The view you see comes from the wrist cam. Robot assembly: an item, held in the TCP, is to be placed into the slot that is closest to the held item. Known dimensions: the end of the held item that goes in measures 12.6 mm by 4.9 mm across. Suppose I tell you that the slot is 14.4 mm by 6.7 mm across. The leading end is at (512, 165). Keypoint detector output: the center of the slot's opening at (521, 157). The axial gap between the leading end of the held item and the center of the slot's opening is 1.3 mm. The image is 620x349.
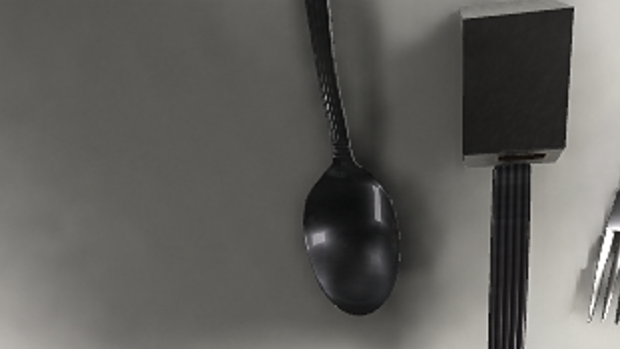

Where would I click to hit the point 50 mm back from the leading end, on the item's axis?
(506, 326)
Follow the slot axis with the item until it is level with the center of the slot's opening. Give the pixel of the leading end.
(512, 160)
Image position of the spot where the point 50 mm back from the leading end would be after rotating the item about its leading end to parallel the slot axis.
(506, 326)
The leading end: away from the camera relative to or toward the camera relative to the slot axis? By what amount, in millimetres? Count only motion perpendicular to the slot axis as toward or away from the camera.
Hard to tell from this view: probably between 3 mm toward and 8 mm away. A closer look or another angle would help.
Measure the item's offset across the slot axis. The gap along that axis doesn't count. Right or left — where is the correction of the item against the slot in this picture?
Right
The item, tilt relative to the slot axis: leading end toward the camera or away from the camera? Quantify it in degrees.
away, 0.4°
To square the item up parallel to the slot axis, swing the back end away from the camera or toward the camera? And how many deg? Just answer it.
away, 0.4°
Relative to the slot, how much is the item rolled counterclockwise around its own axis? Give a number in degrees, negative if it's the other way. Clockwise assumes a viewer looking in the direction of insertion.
+2.8
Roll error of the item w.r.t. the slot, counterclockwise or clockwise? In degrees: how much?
counterclockwise, 2.8°
